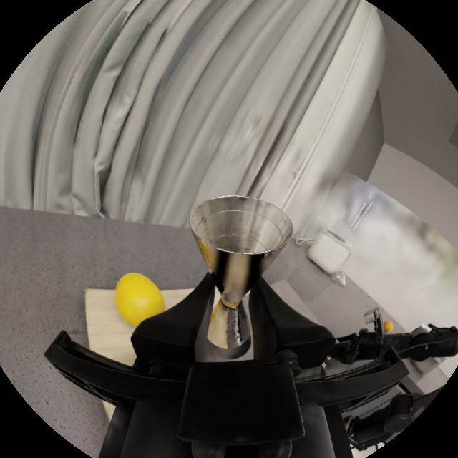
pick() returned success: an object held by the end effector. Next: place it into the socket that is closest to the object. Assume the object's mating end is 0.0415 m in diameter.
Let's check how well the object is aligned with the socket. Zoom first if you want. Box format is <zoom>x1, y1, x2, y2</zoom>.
<zoom>50, 190, 300, 440</zoom>
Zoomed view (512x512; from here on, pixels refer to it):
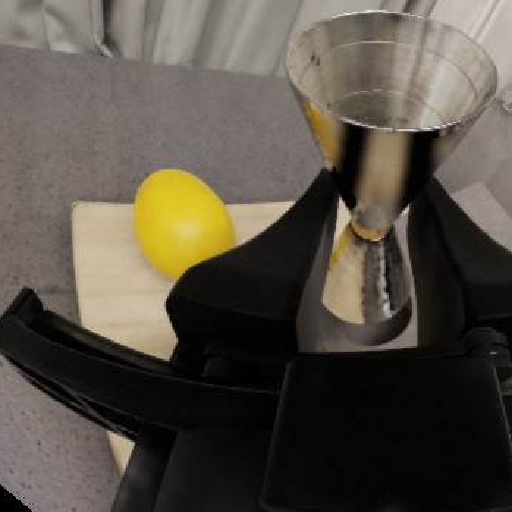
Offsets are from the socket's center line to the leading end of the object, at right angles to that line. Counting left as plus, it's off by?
-1.6 mm
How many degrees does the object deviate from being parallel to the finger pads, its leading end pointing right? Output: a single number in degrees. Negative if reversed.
0
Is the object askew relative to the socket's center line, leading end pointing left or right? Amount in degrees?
11° left
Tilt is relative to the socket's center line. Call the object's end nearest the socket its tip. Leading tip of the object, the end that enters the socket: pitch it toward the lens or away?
Toward the lens
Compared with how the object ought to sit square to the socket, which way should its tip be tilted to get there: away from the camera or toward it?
Toward it
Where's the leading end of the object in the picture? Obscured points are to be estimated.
[363, 280]
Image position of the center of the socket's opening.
[371, 308]
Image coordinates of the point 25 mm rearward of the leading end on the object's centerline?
[367, 254]
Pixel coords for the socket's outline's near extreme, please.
[385, 343]
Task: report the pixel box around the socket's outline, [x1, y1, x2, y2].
[331, 273, 412, 345]
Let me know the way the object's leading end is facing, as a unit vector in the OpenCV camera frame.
[-0.06, 0.81, 0.58]
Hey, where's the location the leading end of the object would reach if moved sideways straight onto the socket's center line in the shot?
[359, 279]
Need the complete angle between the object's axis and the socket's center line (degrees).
12
